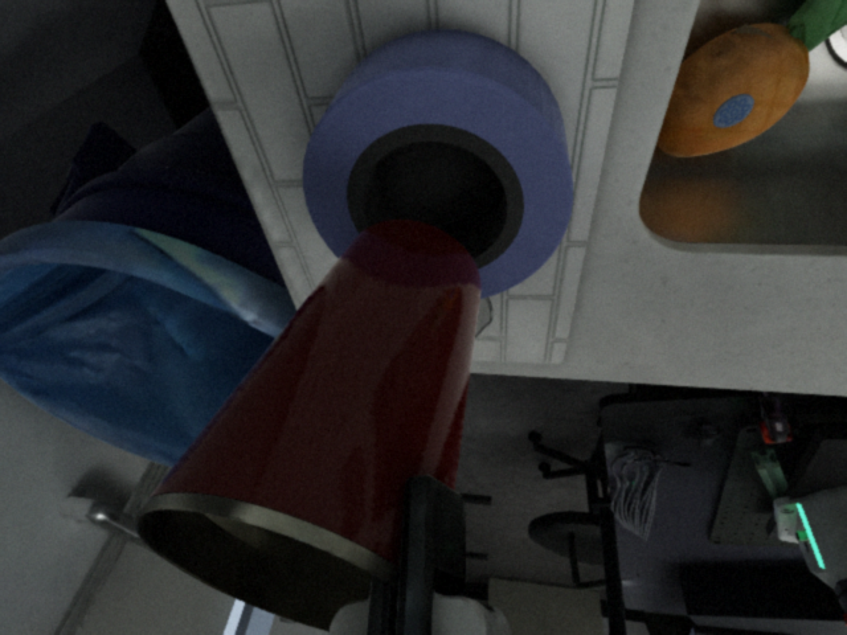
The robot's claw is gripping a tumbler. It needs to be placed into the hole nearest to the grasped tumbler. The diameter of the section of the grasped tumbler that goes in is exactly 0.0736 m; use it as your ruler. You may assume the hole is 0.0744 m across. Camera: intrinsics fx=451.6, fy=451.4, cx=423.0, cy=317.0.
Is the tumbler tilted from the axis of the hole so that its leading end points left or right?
right
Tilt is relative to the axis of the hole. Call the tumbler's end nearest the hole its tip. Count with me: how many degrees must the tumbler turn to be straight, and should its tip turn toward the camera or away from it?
4 degrees, toward the camera.
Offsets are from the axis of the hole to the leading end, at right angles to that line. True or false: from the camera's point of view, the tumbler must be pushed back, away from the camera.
False
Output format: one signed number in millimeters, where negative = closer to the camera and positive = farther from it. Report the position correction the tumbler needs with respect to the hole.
-20.5
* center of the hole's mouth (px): (433, 210)
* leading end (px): (412, 279)
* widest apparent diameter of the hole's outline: 146 px
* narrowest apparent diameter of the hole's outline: 122 px
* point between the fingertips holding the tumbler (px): (424, 490)
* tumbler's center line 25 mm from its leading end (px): (398, 312)
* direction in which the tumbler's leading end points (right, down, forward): [0.24, -0.66, 0.71]
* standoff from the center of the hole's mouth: 3.12 cm
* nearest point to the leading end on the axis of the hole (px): (425, 249)
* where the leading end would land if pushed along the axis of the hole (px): (421, 240)
